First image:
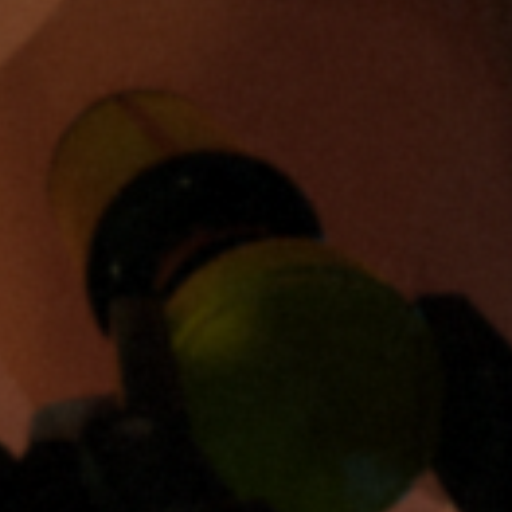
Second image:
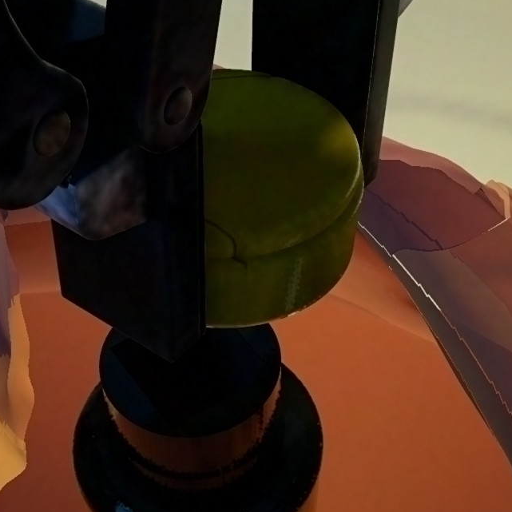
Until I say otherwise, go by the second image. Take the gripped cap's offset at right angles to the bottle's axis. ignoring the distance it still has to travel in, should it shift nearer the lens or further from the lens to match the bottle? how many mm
further from the lens, 1.3 mm

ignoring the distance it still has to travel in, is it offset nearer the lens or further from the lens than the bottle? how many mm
nearer the lens, 1.3 mm

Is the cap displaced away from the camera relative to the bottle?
No

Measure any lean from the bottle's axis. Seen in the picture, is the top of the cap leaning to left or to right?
right

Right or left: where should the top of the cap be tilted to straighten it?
left

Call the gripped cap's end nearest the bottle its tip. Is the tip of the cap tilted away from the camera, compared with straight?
No

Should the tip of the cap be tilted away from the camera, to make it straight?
Yes

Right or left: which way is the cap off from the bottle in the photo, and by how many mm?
Right, 7.1 mm
